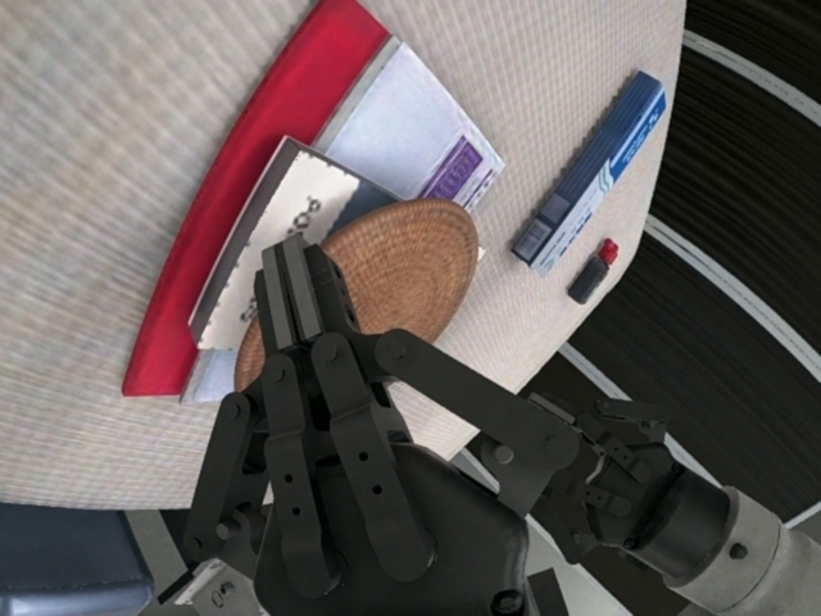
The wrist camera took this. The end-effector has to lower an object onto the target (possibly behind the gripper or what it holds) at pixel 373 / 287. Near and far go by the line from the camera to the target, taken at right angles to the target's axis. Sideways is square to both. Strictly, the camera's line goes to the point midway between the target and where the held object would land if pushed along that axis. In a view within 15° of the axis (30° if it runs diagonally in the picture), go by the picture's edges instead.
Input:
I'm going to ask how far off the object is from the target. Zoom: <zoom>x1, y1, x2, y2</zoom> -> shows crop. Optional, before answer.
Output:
<zoom>100, 30, 600, 530</zoom>
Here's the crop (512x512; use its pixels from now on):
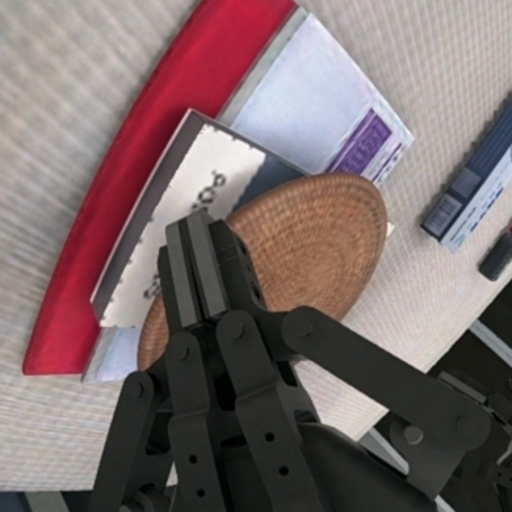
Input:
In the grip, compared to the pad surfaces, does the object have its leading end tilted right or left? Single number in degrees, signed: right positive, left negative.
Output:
-24
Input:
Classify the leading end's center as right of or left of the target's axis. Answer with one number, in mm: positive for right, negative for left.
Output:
-15.9
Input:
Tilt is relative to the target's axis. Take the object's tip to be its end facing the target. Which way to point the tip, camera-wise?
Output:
Away from the camera.
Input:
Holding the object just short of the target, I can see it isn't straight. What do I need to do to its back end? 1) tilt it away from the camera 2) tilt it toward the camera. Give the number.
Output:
2
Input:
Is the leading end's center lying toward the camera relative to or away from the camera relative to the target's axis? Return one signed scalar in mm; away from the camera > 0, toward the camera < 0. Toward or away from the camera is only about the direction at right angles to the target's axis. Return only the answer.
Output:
9.1
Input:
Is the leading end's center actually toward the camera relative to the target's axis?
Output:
no
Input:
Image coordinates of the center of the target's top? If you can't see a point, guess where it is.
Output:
(279, 264)
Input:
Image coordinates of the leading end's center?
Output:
(275, 303)
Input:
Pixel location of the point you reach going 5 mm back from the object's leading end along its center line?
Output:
(281, 309)
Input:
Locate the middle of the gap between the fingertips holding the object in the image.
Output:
(200, 244)
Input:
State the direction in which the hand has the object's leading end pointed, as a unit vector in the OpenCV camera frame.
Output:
[-0.65, -0.63, 0.42]
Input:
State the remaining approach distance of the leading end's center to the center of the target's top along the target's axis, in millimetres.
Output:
9.9 mm
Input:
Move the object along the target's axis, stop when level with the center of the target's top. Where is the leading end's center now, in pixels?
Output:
(264, 291)
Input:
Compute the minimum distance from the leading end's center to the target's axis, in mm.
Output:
18.3 mm
